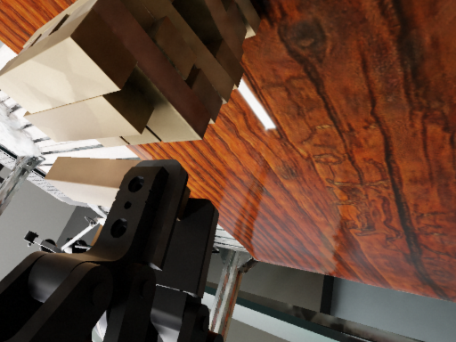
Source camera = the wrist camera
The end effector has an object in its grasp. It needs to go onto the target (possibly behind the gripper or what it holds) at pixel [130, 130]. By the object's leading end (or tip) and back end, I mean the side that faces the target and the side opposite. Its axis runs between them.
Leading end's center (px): (117, 171)
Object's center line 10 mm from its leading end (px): (109, 188)
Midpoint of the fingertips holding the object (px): (175, 200)
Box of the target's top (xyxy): [100, 113, 161, 145]

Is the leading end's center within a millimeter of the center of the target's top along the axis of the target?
No
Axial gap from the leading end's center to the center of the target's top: 22.5 mm
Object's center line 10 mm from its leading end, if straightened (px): (108, 188)
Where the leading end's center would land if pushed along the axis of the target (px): (136, 135)

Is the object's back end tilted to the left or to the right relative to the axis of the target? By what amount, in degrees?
Right, 1.1°

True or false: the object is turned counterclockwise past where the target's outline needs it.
False

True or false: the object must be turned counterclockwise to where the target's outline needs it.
True

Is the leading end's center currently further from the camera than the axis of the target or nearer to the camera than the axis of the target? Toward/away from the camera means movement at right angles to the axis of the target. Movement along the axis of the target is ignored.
Further

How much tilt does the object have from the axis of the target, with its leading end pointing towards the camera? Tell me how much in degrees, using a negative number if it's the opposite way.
-1.5
